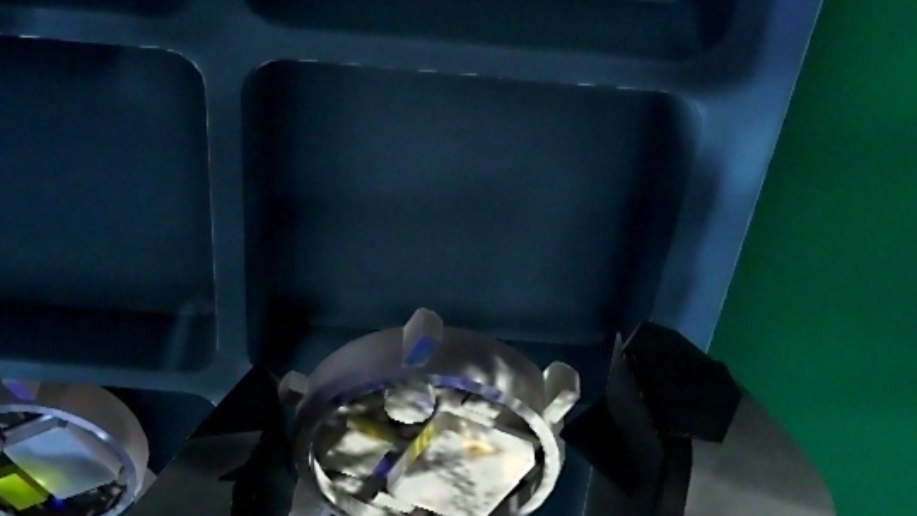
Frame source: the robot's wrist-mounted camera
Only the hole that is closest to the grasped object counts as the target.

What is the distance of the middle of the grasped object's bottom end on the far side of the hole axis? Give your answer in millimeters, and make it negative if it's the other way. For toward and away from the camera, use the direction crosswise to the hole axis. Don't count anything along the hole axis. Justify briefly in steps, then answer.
Leading end at [429, 410], hole at [455, 252]
Gap along the axis ≈ 25.3 mm
Pushed straight in, it lands at [433, 290]
Its miss has a component of 39.0 px to the far side
Scale that way ≈ 4.93 px/mm
Offset = 39.0 / 4.93 = 7.9 mm
=> 7.9
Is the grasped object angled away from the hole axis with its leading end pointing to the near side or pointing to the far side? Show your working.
If it were straight, the grasped object would be seen about 47° from end-on
It's seen about 49° from end-on
Its rear end leans 49 - 47 = 2° to the far side, so its leading end points to the near side
=> Near side
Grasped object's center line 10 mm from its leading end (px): [427, 466]
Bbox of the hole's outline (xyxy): [242, 56, 708, 406]
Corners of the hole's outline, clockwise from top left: [242, 56], [708, 96], [623, 406], [249, 378]
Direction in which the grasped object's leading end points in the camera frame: [0.03, -0.69, 0.73]
